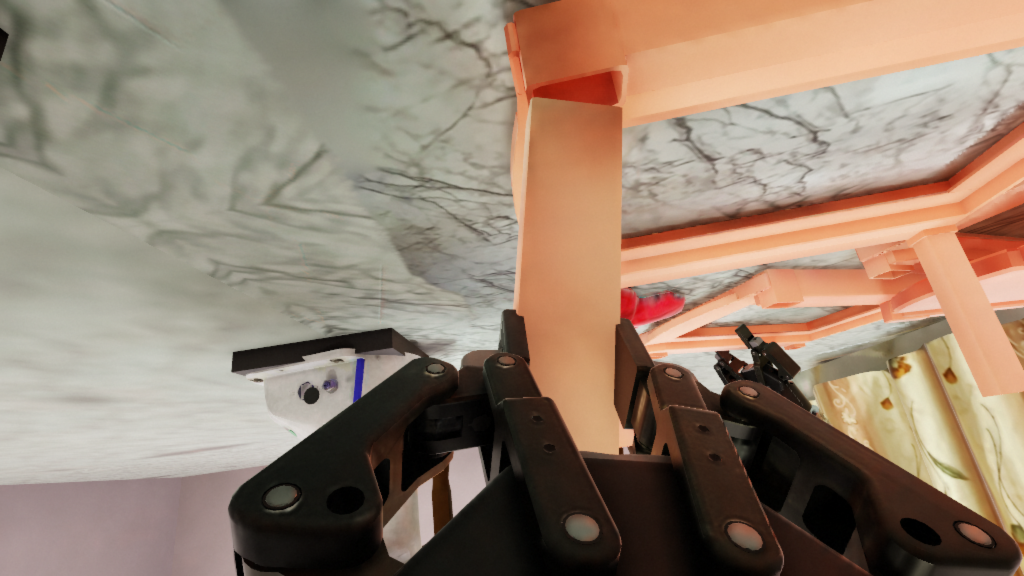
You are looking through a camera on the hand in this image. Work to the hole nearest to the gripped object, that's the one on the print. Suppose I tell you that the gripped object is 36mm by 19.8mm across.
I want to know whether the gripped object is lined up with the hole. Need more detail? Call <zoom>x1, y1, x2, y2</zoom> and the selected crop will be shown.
<zoom>440, 30, 910, 500</zoom>
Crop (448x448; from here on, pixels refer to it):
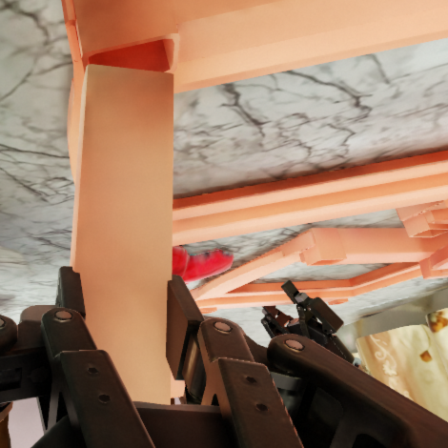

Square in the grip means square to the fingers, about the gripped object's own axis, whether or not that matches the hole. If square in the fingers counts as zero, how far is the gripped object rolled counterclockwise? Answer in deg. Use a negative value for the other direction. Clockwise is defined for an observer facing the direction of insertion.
0

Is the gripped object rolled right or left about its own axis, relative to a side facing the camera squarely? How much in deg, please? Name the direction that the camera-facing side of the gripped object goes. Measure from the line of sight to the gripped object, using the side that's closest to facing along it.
10° right

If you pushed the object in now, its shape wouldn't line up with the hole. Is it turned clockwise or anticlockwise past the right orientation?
It's turned clockwise past it.

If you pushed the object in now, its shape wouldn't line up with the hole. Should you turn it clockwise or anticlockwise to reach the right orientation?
Turn it anticlockwise.

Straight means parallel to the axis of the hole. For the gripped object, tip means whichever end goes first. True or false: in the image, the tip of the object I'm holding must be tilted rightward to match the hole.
False

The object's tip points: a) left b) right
b

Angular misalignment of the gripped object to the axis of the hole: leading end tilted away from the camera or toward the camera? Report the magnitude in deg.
3° toward

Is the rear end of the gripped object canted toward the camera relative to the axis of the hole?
No
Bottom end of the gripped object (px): (126, 83)
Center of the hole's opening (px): (130, 63)
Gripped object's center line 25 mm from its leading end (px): (124, 136)
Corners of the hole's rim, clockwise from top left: (85, 55), (175, 35), (172, 70), (91, 87)
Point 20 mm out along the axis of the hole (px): (139, 101)
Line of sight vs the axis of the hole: 50°
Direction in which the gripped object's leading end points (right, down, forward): [0.07, -0.96, 0.25]
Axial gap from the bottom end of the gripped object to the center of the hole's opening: 10 mm
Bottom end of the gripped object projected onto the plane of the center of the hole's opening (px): (122, 65)
